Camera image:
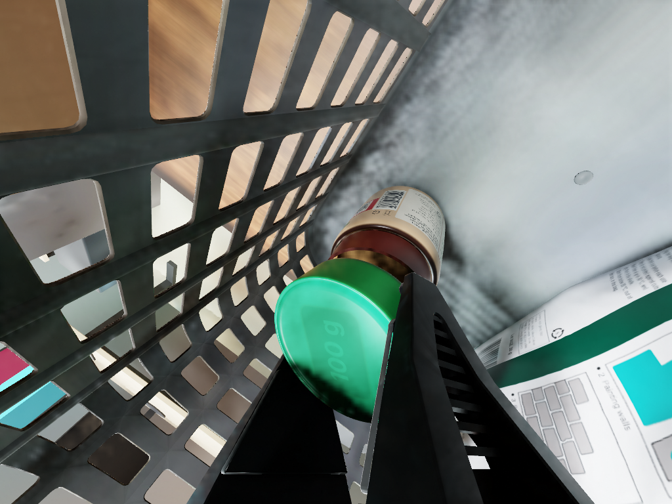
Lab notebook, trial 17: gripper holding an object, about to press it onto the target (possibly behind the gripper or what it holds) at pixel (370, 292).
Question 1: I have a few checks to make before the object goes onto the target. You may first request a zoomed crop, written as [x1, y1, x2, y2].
[260, 220, 520, 480]
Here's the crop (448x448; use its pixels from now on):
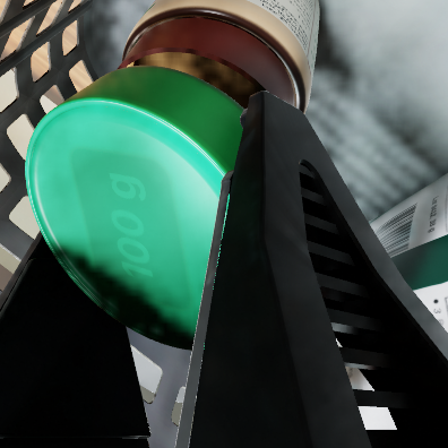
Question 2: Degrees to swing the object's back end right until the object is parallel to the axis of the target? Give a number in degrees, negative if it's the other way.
12
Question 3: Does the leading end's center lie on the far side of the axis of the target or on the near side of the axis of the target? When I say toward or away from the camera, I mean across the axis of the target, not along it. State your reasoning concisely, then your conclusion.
Leading end at (167, 183), target at (190, 125)
Gap along the axis ≈ 25.8 mm
Pushed straight on, it lands at (194, 121)
Its miss has a component of 6.3 px to the near side
Scale that way ≈ 2.22 px/mm
Offset = 6.3 / 2.22 = 2.8 mm
Answer: near side
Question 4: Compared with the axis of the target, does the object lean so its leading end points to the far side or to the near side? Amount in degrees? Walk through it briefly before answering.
Leading end at (167, 183)
10 mm back along its center line: (148, 205)
If it were straight, that would be at (153, 213)
The difference has a component of 3.8 px to the near side
At about 2.23 px/mm, that's 3.8 / 2.23 = 1.7 mm
Its back end leans asin(1.7 / 10) = 10° that way, so its leading end points to the far side
Answer: 10 degrees to the far side
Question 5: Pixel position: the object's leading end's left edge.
(72, 117)
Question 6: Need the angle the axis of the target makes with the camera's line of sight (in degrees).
46
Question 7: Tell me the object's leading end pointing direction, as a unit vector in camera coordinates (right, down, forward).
[0.53, -0.31, 0.79]
